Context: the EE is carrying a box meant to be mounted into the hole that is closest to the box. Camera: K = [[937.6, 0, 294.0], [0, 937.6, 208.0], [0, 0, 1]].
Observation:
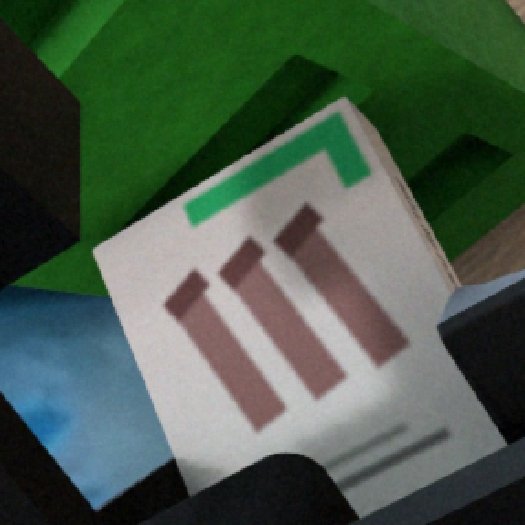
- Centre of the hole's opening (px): (231, 174)
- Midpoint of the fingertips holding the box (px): (337, 395)
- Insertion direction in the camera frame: [-0.39, -0.78, 0.49]
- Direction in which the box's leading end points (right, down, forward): [-0.42, -0.85, 0.33]
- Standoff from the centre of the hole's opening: 3.7 mm
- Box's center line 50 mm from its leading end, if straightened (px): (324, 374)
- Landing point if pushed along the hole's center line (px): (230, 174)
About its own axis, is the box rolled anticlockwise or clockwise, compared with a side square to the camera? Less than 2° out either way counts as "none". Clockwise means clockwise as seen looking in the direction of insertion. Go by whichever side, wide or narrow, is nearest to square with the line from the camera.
Anticlockwise
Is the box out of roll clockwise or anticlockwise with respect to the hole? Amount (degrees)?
Clockwise, 17°
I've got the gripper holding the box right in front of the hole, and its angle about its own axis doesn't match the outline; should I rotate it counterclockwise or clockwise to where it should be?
Rotate it 17° counterclockwise.
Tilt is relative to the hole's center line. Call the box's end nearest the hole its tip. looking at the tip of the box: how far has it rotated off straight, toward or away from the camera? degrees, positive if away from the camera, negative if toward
-10°
